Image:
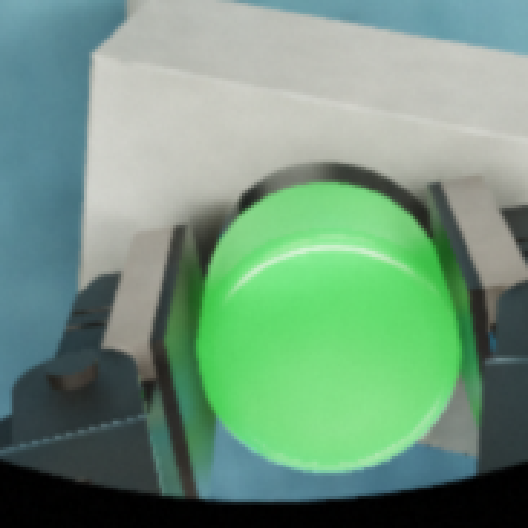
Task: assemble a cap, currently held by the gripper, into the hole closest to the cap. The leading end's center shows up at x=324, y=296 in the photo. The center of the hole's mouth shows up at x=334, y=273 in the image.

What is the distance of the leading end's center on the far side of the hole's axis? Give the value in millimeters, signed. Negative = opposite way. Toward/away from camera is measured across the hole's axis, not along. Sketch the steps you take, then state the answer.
Leading end at x=324, y=296, hole at x=334, y=273
Gap along the axis ≈ 6.7 mm
Pushed straight in, it lands at x=334, y=272
Its miss has a component of 1.1 px to the near side
Scale that way ≈ 6.55 px/mm
Offset = 1.1 / 6.55 = 0.2 mm
So: -0.2
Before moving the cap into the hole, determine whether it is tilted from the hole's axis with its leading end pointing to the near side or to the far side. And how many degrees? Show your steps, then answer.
Leading end at x=324, y=296
10 mm back along its center line: x=327, y=328
If it were straight, that would be at x=308, y=336
The difference has a component of 13.5 px to the near side
At about 6.98 px/mm, that's 13.5 / 6.98 = 1.9 mm
Its tail end leans asin(1.9 / 10) = 11° that way, so its leading end points to the far side
So: 11° to the far side
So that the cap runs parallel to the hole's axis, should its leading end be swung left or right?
right
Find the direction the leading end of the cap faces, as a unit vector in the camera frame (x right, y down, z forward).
[0.01, -0.28, 0.96]
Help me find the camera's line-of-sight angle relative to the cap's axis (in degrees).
22
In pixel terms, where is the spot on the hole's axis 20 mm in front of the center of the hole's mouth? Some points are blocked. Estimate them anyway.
x=302, y=351
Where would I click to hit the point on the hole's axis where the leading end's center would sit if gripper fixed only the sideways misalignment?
x=324, y=297
